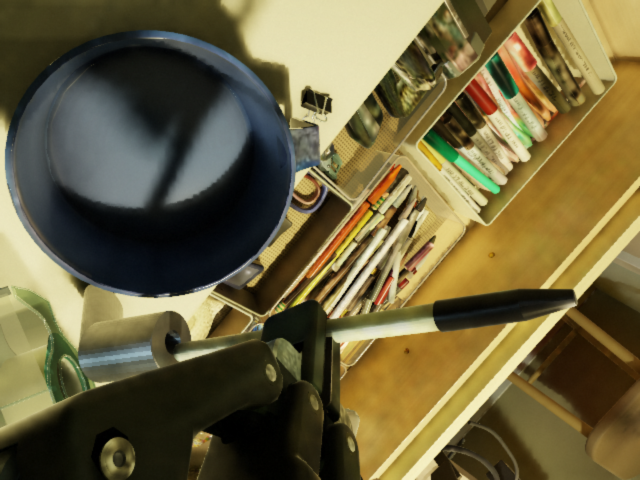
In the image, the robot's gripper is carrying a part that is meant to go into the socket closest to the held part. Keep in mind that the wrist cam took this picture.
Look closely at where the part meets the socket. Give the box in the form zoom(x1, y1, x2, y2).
zoom(140, 320, 240, 420)
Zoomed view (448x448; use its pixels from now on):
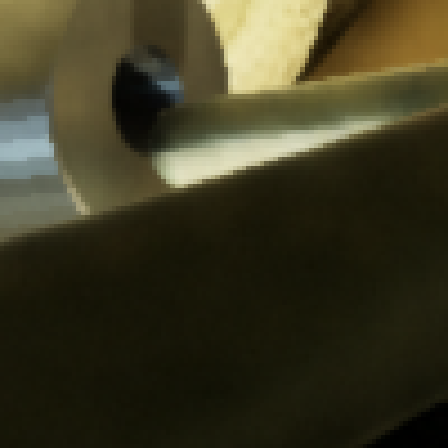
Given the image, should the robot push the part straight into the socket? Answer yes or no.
No. Tilt the part's back end 17° away from the camera, pivoting on its leading end. Move the part 4.7 mm up in the image. Then slide it straight in.
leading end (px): (182, 145)
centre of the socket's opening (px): (148, 99)
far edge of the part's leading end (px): (217, 139)
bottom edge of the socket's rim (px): (151, 156)
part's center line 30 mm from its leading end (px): (397, 114)
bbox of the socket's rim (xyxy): [112, 43, 182, 155]
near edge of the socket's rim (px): (111, 103)
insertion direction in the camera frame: [-0.93, 0.18, 0.30]
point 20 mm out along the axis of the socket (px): (326, 74)
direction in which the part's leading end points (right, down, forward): [-0.80, 0.23, 0.56]
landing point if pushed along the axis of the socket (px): (152, 149)
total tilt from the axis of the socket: 17°
